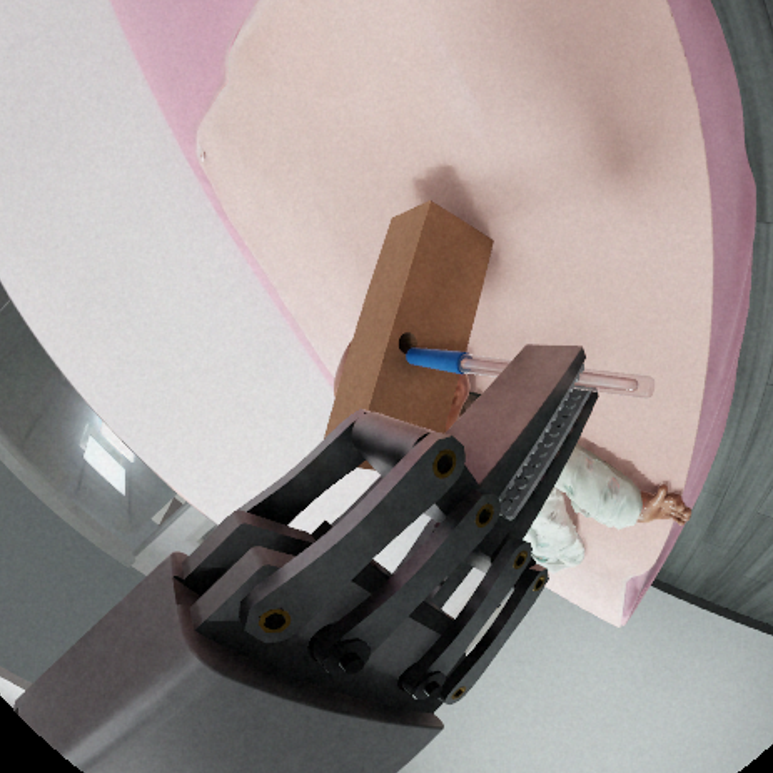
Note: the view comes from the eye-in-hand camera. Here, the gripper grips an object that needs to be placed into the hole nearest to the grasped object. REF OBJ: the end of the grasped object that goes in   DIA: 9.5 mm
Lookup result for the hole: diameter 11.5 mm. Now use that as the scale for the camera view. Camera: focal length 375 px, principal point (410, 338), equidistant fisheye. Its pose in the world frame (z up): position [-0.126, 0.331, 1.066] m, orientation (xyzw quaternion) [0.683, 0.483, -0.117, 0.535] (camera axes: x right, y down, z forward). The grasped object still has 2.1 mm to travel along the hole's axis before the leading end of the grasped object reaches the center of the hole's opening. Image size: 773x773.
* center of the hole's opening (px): (407, 343)
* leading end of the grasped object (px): (412, 355)
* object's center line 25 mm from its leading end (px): (442, 360)
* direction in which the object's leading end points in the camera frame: [-0.56, -0.04, 0.83]

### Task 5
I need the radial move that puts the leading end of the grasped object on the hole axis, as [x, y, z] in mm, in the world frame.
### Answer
[-6.1, 0.0, -2.8]

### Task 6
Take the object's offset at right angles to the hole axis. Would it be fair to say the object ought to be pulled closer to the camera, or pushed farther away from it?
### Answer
pulled

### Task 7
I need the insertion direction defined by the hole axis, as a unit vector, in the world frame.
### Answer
[0.00, -1.00, 0.00]

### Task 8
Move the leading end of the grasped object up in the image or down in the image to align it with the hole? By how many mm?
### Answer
6 mm up

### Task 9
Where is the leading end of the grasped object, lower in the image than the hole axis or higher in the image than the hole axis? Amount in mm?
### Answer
6 mm lower

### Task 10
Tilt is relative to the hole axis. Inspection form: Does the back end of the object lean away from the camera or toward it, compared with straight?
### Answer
The back end leans 2° away from the camera.

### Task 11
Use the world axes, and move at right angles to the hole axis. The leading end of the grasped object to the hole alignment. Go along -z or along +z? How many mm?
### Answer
3 mm -z
